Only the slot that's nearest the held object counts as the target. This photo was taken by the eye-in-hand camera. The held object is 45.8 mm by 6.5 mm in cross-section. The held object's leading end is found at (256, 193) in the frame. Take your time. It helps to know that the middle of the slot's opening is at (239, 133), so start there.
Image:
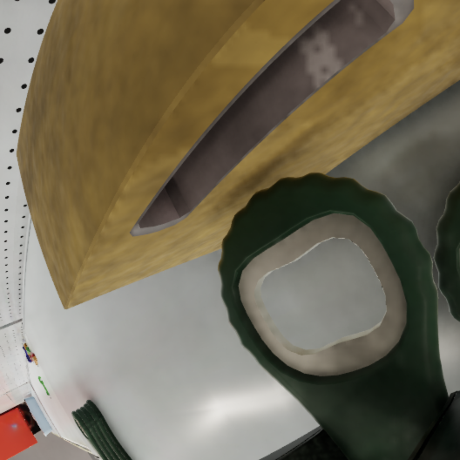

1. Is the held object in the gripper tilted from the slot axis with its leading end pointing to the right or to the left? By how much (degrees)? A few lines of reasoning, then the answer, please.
Leading end at (256, 193)
50 mm back along its center line: (381, 404)
If it were straight, that would be at (378, 403)
The difference has a component of 1.8 px to the right
At about 4.84 px/mm, that's 1.8 / 4.84 = 0.4 mm
Its tail end leans asin(0.4 / 50) = 0° that way
=> 0°

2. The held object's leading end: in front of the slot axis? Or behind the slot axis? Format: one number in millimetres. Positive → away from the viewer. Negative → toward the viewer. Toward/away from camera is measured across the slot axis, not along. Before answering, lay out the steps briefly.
Leading end at (256, 193), slot at (239, 133)
Gap along the axis ≈ 2.8 mm
Pushed straight in, it lands at (249, 181)
Its miss has a component of 45.1 px away from the viewer
Scale that way ≈ 2.07 px/mm
Offset = 45.1 / 2.07 = 21.8 mm
=> 21.8

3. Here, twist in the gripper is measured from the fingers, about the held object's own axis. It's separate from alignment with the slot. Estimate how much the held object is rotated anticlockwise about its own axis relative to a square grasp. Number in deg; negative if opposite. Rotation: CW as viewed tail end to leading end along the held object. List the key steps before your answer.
Across its leading end, its midline runs from (233, 213) to (283, 170)
Square in the fingers, that would run from (234, 212) to (281, 170)
So it's rolled about 5° clockwise
=> -5

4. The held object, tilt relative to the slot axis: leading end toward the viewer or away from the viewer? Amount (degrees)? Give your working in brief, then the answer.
If it were straight, the held object would be seen about 75° from end-on
It's seen about 74° from end-on
Its tail end leans 75 - 74 = 1° toward the viewer, so its leading end points away from the viewer
=> 1° away

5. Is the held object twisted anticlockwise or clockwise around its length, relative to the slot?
Clockwise
